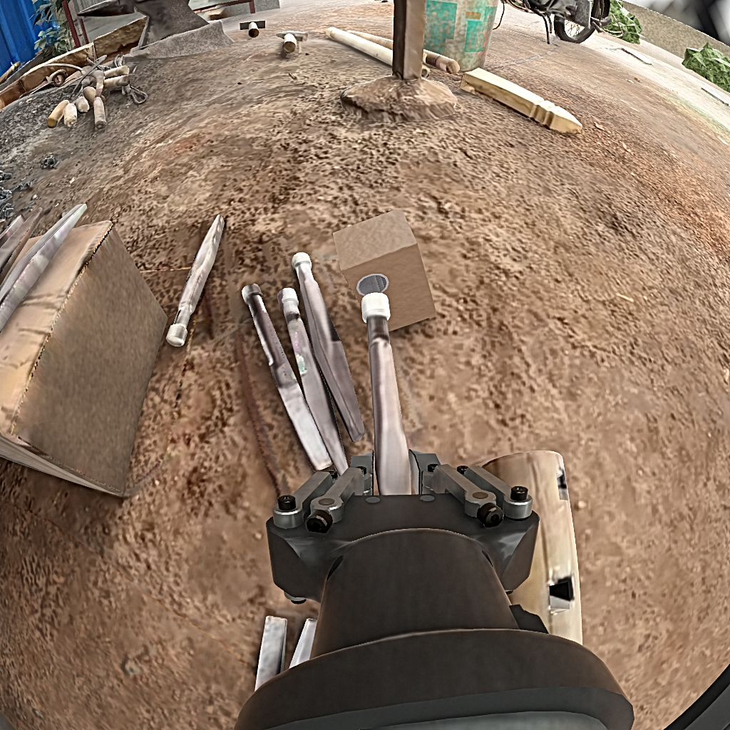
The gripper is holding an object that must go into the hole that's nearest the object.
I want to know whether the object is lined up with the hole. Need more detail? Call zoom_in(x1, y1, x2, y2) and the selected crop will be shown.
zoom_in(300, 250, 430, 380)
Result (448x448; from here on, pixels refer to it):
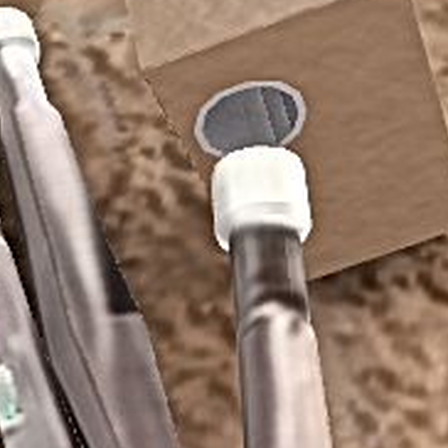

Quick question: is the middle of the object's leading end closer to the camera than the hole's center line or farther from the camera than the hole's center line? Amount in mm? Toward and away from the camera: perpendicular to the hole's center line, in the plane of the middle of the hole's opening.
closer, 6.3 mm

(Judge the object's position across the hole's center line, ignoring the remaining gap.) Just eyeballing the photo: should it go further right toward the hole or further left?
It should go further right.

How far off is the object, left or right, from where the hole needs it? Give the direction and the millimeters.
1.6 mm left

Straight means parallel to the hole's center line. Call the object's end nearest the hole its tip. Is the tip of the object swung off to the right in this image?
Yes.

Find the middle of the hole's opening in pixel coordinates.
[250, 121]

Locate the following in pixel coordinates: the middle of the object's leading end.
[256, 169]

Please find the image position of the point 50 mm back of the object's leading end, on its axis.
[278, 369]

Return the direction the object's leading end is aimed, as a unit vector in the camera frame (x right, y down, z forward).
[-0.07, -0.88, 0.48]

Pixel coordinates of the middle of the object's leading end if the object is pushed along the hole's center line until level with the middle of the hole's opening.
[238, 105]

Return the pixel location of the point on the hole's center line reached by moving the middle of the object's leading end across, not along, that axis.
[269, 185]
